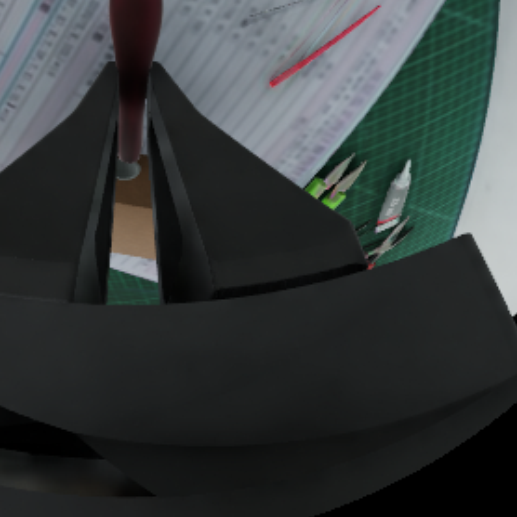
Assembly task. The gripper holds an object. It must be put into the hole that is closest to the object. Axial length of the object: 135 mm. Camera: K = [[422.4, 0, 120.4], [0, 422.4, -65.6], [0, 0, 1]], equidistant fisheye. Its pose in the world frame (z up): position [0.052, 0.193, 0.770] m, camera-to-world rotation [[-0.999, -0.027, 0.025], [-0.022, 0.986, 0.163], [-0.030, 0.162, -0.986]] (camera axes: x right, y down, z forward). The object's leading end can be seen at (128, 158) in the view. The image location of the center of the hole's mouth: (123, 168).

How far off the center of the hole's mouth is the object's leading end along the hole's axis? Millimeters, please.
4.3 mm
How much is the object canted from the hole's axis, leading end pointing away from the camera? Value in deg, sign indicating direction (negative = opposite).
12.1
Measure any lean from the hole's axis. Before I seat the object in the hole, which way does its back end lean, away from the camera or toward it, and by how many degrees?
Toward the camera, by 12.1 degrees.
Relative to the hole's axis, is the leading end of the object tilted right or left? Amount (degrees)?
0.3° left
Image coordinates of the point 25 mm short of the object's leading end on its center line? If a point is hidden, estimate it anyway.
(130, 130)
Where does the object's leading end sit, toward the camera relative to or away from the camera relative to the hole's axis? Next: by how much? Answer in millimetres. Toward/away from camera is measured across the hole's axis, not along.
2.2 mm away
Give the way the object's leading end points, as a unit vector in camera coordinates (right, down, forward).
[0.00, 0.79, 0.61]
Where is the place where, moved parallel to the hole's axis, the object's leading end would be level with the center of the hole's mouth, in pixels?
(128, 164)
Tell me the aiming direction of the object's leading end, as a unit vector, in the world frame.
[0.00, 0.88, -0.47]
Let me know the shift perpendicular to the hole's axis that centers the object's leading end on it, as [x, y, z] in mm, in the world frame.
[1.9, 0.6, 2.1]
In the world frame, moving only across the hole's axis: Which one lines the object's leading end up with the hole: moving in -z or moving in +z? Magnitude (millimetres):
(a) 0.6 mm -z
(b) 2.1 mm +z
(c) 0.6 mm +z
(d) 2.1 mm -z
b
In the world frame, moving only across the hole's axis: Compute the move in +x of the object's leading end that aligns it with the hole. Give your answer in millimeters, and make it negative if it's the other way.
1.9
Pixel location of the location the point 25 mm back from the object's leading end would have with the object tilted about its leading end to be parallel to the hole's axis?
(130, 117)
